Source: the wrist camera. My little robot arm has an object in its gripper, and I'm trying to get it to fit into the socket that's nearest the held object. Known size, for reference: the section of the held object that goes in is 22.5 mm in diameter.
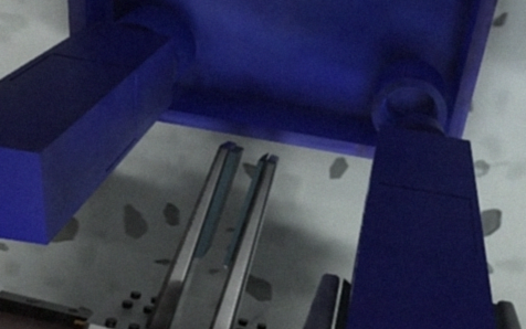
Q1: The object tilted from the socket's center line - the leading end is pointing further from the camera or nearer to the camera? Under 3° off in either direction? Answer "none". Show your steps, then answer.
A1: Leading end at [417, 138]
50 mm back along its center line: [414, 211]
If it were straight, that would be at [415, 213]
The difference has a component of 2.1 px nearer to the camera
At about 2.82 px/mm, that's 2.1 / 2.82 = 0.7 mm
Its back end leans asin(0.7 / 50) = 1° that way, so its leading end points further from the camera
Answer: none

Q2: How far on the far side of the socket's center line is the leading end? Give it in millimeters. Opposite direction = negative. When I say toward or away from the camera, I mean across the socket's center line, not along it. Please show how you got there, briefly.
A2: Leading end at [417, 138], socket at [409, 113]
Gap along the axis ≈ 41.1 mm
Pushed straight in, it lands at [418, 95]
Its miss has a component of 18.9 px nearer to the camera
Scale that way ≈ 2.15 px/mm
Offset = 18.9 / 2.15 = 8.8 mm
Answer: -8.8

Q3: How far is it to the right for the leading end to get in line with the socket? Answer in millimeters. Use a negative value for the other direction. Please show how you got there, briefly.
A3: Leading end at [417, 138], socket at [409, 113]
Gap along the axis ≈ 41.1 mm
Pushed straight in, it lands at [418, 95]
Its miss has a component of 8.1 px to the right
Scale that way ≈ 2.34 px/mm
Offset = 8.1 / 2.34 = 3.5 mm
Answer: -3.5
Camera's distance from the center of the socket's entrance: 27.5 cm
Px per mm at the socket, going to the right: 2.3
